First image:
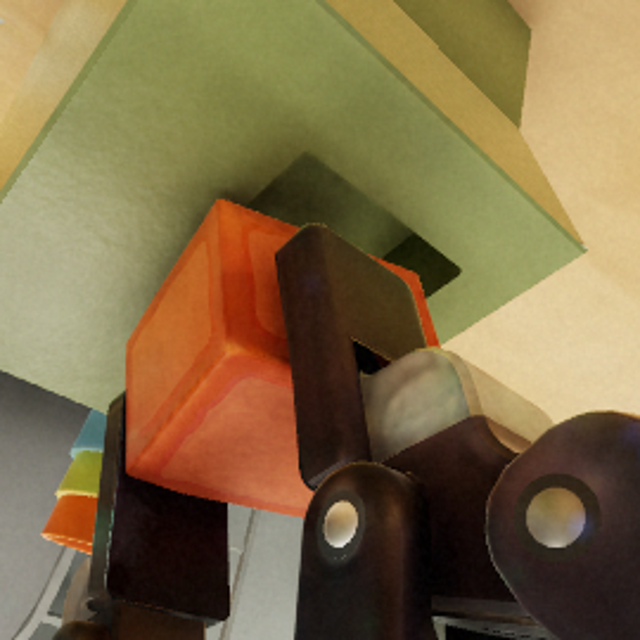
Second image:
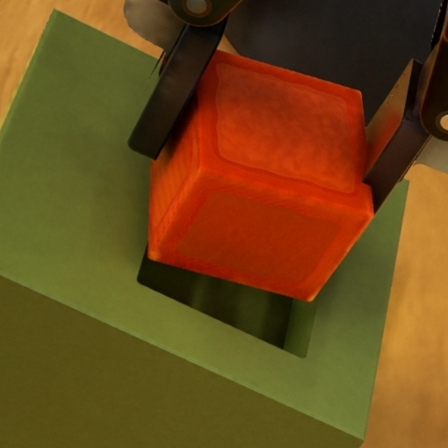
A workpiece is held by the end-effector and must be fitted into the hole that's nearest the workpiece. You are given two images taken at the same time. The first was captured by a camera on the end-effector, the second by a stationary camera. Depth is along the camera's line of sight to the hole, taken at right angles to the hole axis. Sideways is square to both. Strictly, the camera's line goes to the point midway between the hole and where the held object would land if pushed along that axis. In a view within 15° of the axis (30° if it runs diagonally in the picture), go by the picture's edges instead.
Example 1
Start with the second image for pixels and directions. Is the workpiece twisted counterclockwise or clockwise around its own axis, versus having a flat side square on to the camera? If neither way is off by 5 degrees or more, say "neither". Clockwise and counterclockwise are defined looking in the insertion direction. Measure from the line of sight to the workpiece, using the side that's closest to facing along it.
Counterclockwise

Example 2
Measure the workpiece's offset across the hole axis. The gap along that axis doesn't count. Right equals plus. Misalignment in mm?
-6.4 mm

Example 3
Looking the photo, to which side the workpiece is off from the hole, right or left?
Left

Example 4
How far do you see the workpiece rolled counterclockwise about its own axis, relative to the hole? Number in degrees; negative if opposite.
+12

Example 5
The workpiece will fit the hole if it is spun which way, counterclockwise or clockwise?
clockwise

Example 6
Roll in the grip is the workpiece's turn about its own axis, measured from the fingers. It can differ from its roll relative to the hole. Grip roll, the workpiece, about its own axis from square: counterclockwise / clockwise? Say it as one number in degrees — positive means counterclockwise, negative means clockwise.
+12

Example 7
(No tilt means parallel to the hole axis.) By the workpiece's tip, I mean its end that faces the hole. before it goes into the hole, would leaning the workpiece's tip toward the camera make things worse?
no

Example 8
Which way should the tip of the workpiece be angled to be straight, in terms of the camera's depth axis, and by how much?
Toward the camera, 3°

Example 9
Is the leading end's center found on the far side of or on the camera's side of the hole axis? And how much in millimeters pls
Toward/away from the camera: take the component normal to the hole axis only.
Far side, 4.2 mm

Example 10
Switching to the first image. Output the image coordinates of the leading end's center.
(265, 308)

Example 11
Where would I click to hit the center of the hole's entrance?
(306, 284)

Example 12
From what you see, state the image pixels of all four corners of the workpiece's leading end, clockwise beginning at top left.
(214, 192), (419, 271), (302, 390), (125, 342)

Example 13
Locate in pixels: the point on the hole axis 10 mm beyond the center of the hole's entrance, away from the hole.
(312, 324)

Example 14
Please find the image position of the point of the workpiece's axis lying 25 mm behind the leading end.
(278, 431)

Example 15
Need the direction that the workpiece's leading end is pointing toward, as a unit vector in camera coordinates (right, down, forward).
[-0.05, -0.78, 0.62]

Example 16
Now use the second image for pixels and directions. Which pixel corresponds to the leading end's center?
(230, 213)

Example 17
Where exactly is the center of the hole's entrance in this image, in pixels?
(237, 257)

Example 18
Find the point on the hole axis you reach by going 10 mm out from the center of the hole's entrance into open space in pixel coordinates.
(257, 227)

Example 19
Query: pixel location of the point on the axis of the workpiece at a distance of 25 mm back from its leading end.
(277, 137)

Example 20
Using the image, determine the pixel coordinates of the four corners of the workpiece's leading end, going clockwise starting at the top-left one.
(150, 126), (306, 171), (311, 304), (145, 260)

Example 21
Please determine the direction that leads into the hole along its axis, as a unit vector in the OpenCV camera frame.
[-0.42, 0.62, 0.67]

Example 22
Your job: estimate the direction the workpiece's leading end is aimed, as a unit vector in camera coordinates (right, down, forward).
[-0.39, 0.59, 0.71]

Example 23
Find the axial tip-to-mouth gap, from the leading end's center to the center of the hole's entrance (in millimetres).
5.4 mm

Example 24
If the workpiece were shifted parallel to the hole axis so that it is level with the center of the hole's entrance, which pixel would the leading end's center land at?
(219, 230)

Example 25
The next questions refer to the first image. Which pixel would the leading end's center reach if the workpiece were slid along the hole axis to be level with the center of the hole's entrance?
(264, 287)
